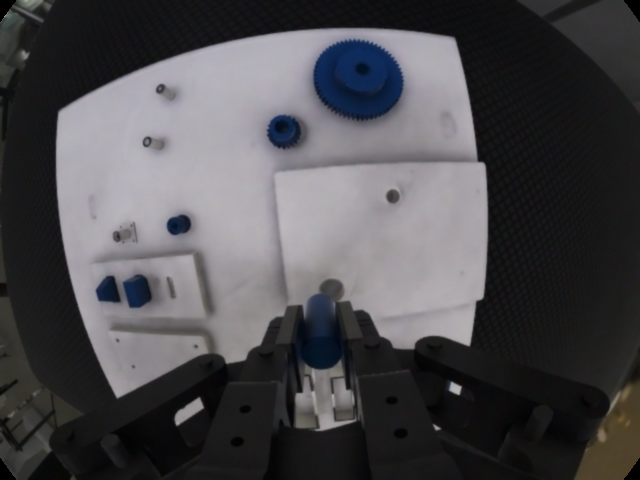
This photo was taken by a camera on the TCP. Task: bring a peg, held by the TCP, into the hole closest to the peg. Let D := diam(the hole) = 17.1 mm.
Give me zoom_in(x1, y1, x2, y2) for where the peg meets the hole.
zoom_in(270, 240, 400, 370)
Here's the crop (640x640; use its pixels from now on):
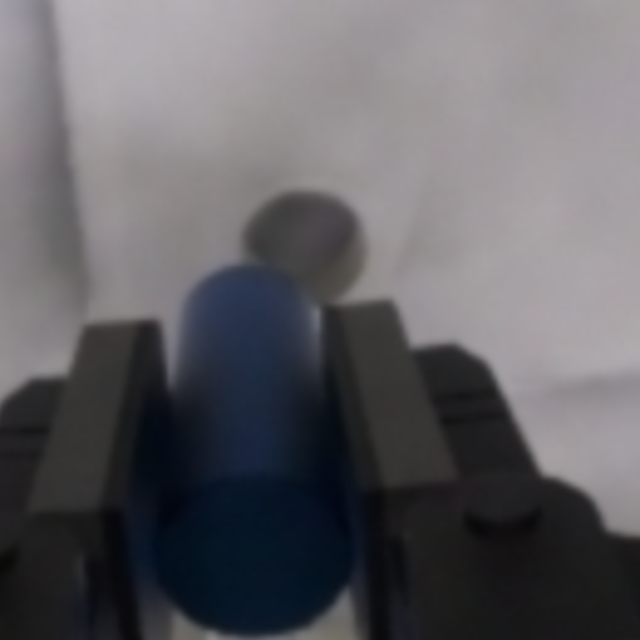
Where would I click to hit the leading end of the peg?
(247, 328)
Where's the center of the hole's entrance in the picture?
(303, 251)
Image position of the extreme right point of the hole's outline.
(367, 244)
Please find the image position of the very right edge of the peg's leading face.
(317, 320)
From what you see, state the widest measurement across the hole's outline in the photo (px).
127 px
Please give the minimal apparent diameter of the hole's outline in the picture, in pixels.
116 px
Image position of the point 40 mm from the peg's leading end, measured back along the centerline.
(252, 505)
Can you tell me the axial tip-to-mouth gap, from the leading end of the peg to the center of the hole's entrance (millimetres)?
33 mm
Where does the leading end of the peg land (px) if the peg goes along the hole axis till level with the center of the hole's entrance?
(242, 229)
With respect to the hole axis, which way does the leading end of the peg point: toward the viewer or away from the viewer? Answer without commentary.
Away
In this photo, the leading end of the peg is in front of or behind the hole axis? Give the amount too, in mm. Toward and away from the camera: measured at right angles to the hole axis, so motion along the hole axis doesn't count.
In front, 4 mm
